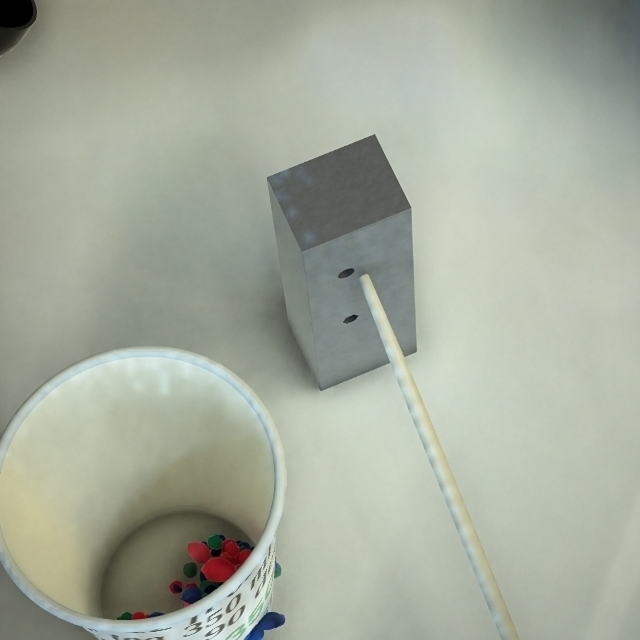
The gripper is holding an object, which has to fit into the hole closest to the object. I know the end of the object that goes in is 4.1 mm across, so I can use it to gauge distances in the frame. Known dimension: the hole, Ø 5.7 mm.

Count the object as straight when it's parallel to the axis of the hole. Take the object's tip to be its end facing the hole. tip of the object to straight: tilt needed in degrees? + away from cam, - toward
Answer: +7°

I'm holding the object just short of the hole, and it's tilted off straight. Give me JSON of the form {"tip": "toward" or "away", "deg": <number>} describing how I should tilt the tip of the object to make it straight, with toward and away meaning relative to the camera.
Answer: {"tip": "away", "deg": 7}

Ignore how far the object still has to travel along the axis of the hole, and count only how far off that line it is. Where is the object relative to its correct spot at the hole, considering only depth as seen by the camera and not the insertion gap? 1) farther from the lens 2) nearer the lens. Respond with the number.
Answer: 1

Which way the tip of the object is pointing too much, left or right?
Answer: It points too much to the right.

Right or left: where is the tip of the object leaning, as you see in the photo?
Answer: right

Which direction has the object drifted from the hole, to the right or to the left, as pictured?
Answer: It has drifted to the right.

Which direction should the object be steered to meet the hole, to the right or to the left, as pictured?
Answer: It should be steered to the left.

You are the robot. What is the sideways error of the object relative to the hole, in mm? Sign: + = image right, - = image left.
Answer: +5 mm
